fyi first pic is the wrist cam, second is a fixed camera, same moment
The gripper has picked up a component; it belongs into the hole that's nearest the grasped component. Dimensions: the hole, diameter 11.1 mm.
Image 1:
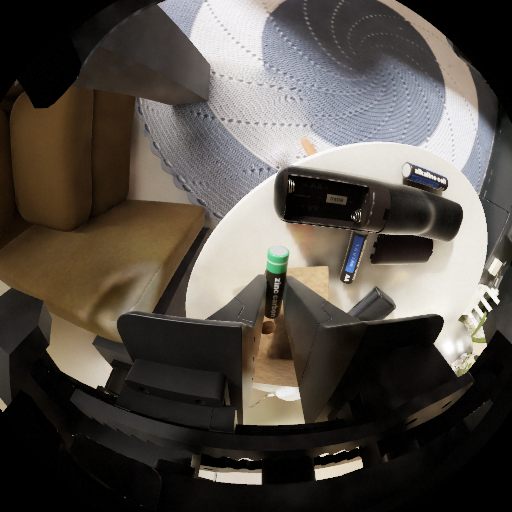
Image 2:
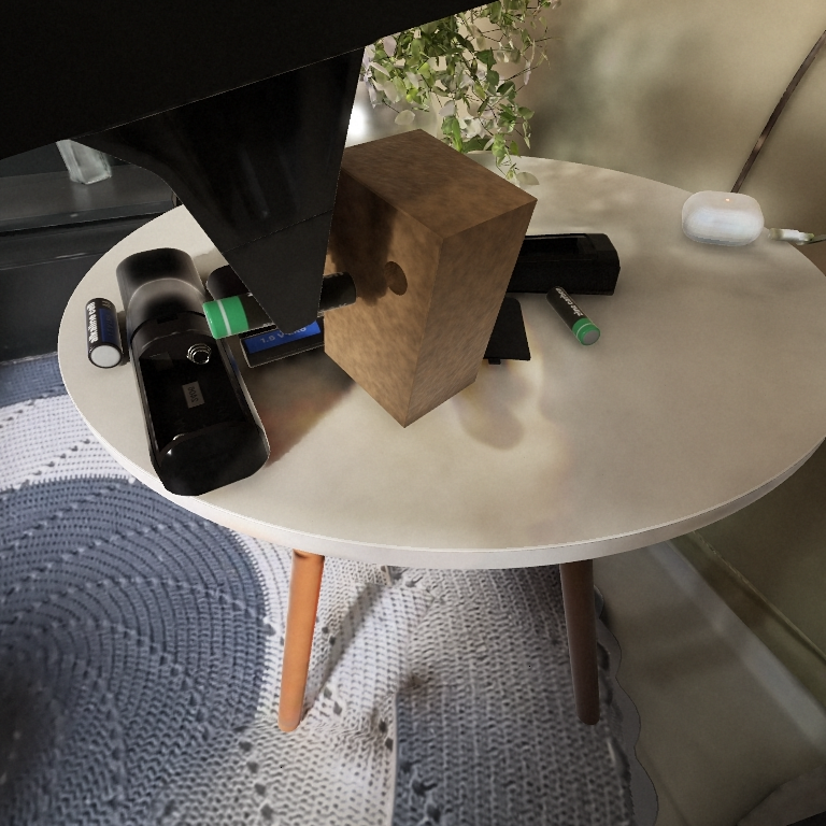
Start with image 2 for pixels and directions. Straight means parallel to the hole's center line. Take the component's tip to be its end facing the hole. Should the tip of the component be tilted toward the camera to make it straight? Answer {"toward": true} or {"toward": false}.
{"toward": false}
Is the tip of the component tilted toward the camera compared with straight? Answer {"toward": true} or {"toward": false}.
{"toward": true}
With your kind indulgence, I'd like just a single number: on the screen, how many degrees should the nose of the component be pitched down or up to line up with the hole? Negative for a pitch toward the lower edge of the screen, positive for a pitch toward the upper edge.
+9.2°
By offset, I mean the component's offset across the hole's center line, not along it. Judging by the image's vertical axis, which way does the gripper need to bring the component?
Down
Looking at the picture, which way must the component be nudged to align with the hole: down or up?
Down
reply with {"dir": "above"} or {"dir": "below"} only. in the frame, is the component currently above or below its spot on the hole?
{"dir": "above"}
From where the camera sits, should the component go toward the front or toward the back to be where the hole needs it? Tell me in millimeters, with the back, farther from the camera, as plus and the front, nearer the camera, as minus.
-4 mm
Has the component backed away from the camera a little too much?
Yes
